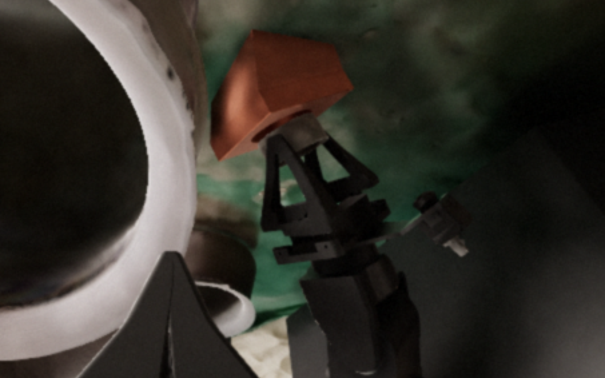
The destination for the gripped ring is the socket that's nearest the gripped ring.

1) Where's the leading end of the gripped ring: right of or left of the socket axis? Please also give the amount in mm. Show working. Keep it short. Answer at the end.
Leading end at [285, 129], socket at [281, 126]
Gap along the axis ≈ 5.7 mm
Pushed straight in, it lands at [282, 124]
Its miss has a component of 2.0 px right
Scale that way ≈ 1.1 px/mm
Offset = 2.0 / 1.1 = 1.8 mm
So: 1.8 mm right

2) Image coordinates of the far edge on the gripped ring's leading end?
[287, 134]

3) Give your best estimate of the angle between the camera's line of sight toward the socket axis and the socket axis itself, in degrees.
78

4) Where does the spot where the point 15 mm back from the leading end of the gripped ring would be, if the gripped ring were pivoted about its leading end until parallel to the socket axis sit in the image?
[293, 144]
